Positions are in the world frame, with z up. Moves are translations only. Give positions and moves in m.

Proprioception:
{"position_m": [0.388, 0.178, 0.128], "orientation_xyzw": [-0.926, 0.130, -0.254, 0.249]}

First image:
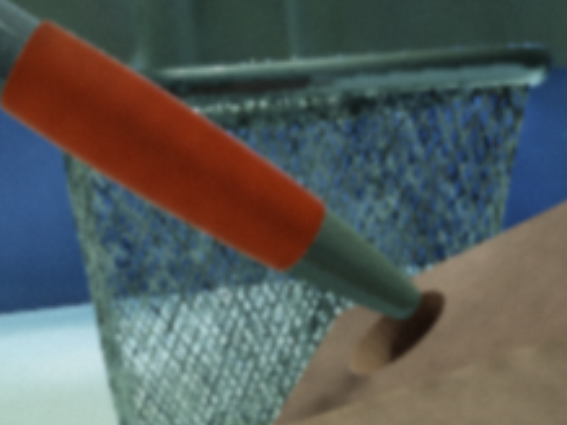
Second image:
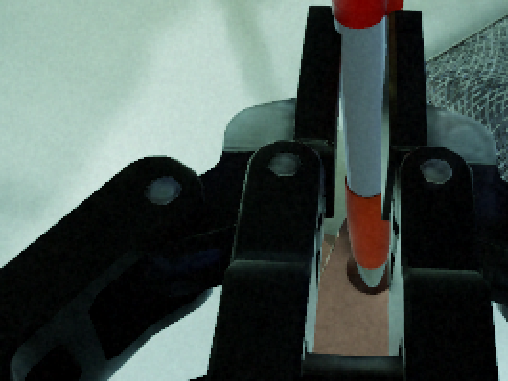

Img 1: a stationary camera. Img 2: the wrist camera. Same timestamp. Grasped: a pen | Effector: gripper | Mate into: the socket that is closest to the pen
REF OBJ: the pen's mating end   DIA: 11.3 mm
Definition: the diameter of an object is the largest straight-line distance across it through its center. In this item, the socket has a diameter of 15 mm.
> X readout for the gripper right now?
0.388
